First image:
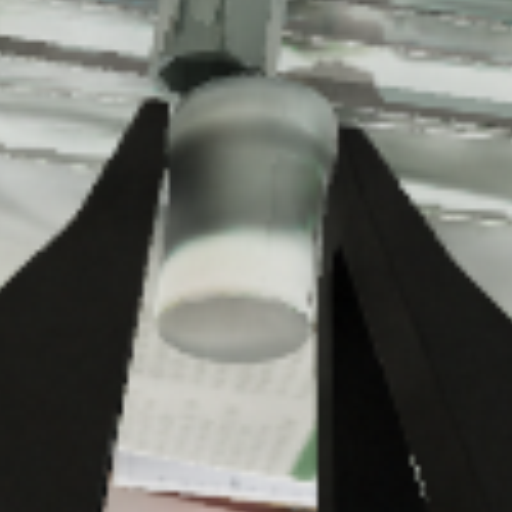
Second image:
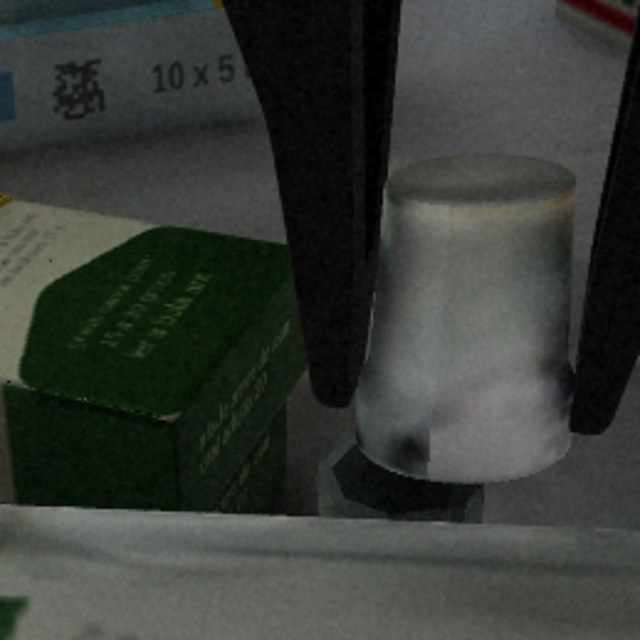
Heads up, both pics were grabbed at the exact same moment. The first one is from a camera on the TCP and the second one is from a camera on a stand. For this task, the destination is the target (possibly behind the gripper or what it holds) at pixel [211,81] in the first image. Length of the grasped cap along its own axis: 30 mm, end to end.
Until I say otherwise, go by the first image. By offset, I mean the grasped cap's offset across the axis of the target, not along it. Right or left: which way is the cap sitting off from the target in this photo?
right
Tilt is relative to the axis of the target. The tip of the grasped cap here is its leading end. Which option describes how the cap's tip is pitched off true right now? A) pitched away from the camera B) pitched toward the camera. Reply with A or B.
A
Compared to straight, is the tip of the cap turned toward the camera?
No
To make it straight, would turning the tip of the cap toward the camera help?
Yes
